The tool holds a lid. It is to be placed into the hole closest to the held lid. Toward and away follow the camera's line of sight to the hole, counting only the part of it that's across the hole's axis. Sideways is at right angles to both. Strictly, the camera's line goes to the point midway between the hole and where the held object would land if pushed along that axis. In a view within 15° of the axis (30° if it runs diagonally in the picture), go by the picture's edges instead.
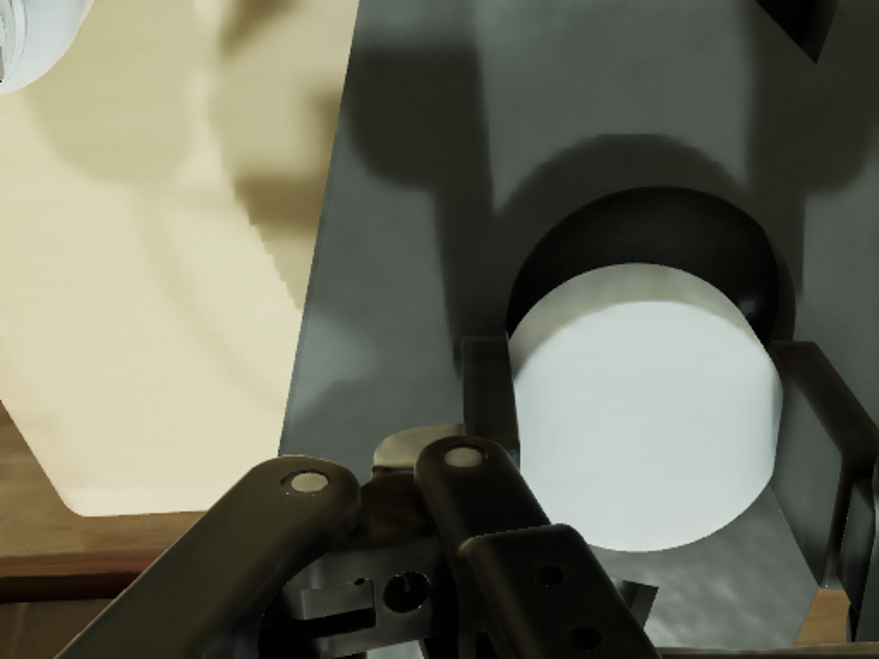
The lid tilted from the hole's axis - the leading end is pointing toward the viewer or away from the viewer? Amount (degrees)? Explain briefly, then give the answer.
If it were straight, the lid would be seen about 27° from end-on
It's seen about 26° from end-on
Its rear end leans 27 - 26 = 1° toward the viewer, so its leading end points away from the viewer
Answer: Away, 1°
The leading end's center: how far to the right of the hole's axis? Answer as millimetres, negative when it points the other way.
-6.7
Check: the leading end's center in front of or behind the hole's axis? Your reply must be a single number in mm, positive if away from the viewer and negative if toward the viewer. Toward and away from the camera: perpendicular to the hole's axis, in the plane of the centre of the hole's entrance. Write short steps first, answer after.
Leading end at (629, 387), hole at (649, 326)
Gap along the axis ≈ 1.6 mm
Pushed straight in, it lands at (627, 383)
Its miss has a component of 46.8 px away from the viewer
Scale that way ≈ 5.36 px/mm
Offset = 46.8 / 5.36 = 8.7 mm
Answer: +8.7
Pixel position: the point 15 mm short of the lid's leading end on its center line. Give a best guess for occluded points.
(642, 427)
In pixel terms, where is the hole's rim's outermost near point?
(603, 196)
